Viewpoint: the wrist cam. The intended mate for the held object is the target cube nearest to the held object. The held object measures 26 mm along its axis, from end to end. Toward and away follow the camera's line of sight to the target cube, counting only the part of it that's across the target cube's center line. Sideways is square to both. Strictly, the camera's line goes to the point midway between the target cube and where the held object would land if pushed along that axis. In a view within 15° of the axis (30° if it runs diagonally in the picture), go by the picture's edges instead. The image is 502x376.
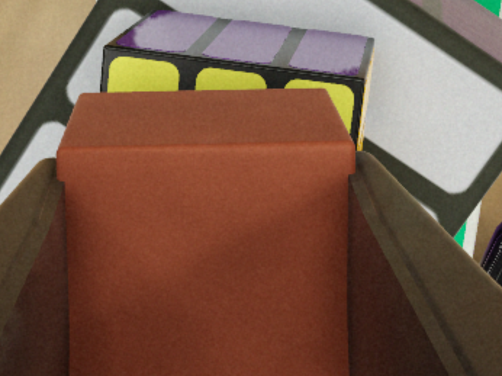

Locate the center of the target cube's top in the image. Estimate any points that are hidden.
[220, 189]
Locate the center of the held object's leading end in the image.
[206, 209]
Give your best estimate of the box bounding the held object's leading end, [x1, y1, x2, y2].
[77, 86, 328, 329]
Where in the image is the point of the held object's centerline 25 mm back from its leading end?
[209, 286]
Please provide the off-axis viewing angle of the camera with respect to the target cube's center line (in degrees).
17°
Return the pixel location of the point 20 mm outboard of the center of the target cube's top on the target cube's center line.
[190, 244]
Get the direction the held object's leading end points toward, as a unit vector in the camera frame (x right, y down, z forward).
[-0.09, -0.21, 0.97]
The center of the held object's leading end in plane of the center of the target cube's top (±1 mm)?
no
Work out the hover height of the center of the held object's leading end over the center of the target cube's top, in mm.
7 mm
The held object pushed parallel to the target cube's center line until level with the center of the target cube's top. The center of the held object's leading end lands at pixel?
[216, 191]
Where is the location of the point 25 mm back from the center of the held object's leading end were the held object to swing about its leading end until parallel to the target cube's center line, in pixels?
[162, 288]
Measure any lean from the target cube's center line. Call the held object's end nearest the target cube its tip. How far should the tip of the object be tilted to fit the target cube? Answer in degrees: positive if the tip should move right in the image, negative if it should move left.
+8°
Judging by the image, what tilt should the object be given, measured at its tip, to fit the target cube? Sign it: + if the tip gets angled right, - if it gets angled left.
8°
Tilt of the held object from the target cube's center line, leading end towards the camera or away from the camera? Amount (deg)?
away, 5°
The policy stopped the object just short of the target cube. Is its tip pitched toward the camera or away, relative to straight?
Its tip is pitched away from the camera.
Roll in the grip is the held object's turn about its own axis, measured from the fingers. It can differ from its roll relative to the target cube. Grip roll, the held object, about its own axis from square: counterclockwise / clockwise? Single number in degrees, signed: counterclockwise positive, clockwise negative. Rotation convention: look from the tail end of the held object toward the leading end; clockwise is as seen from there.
0
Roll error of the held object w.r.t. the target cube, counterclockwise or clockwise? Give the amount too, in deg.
counterclockwise, 7°
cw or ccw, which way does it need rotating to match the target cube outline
cw
